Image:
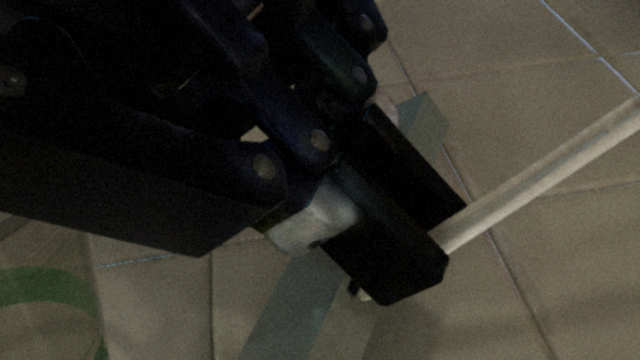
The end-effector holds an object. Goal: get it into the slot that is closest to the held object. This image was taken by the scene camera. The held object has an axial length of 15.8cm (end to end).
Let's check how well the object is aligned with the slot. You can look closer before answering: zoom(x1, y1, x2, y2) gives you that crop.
zoom(290, 100, 550, 360)
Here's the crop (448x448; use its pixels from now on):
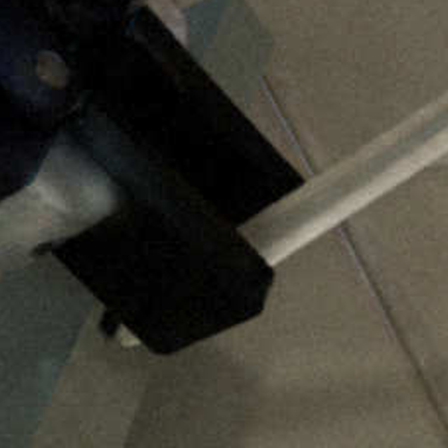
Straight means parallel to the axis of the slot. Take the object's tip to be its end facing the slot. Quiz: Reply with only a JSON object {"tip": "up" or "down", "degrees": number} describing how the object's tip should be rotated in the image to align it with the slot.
{"tip": "up", "degrees": 12}
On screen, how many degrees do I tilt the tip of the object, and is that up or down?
12°, up
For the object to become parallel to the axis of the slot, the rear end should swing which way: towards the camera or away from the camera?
Away
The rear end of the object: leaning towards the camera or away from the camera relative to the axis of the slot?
Towards
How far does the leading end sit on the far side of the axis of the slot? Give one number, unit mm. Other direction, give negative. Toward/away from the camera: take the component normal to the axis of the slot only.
-6.3
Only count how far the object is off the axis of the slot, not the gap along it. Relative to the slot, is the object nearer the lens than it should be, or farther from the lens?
Nearer
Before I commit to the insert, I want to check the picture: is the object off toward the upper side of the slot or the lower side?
It's off toward the lower side in the picture.
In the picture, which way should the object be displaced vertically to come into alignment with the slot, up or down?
Up
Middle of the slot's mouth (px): (120, 301)
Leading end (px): (120, 334)
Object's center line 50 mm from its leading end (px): (345, 184)
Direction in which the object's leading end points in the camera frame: [-0.55, 0.50, 0.67]
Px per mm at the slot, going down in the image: 6.2
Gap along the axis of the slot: 2.7 mm
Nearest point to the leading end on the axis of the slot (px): (133, 297)
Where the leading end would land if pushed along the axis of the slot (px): (107, 338)
